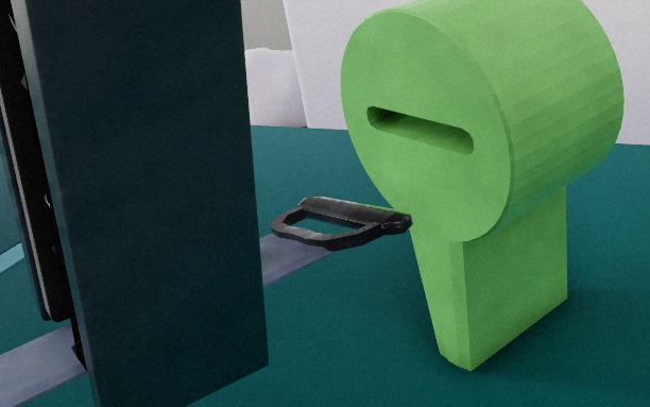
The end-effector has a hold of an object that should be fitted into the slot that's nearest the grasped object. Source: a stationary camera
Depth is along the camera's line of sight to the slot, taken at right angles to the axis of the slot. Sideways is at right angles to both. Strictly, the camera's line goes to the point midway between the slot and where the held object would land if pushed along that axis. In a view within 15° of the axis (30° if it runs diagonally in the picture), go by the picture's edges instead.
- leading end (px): (362, 208)
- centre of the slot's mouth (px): (416, 128)
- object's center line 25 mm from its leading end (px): (217, 278)
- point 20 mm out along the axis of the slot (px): (330, 169)
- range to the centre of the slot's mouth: 14.7 cm
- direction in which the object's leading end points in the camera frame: [0.79, -0.28, 0.55]
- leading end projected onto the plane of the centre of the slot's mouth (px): (473, 149)
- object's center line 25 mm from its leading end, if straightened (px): (221, 283)
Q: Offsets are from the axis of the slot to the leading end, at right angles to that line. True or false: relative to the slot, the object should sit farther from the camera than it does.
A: True
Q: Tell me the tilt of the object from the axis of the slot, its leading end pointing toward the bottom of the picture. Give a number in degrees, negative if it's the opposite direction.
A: 1.6
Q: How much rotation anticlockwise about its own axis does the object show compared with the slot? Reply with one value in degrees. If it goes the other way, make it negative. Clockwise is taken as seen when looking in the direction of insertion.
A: 10.3
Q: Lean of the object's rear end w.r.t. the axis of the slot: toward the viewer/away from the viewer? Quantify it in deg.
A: 1.2° away
